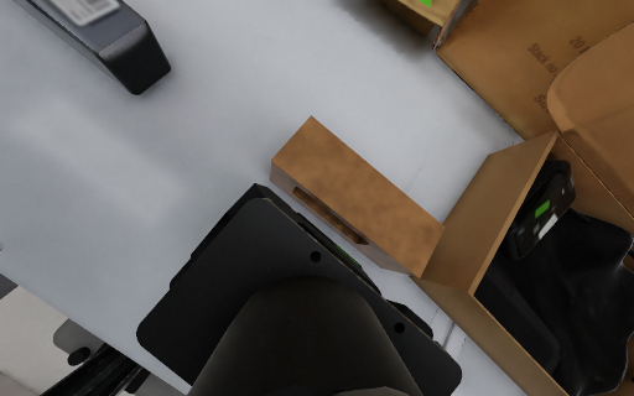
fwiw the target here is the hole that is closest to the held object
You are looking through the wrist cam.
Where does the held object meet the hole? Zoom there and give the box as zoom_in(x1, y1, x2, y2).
zoom_in(240, 150, 390, 300)
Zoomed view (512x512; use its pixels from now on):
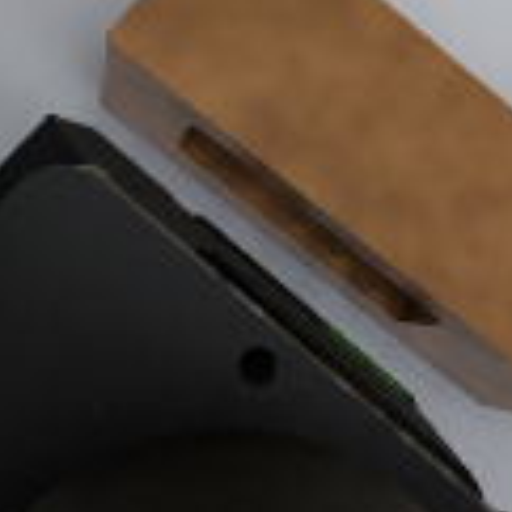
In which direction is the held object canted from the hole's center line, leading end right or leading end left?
Right
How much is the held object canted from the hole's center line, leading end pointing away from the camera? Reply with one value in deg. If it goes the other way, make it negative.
0
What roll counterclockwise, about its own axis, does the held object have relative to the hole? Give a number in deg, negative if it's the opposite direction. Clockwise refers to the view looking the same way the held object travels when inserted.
2
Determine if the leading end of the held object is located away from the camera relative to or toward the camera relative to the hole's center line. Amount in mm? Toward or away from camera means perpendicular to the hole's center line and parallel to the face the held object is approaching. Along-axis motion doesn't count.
Hard to tell from this view: somewhere between 11 mm toward and 7 mm away. A closer look or another angle would help.
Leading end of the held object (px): [299, 306]
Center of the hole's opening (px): [304, 231]
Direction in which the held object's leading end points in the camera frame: [0.62, -0.73, 0.29]
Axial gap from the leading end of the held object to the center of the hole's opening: 15 mm
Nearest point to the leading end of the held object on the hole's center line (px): [268, 281]
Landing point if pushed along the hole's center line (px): [334, 256]
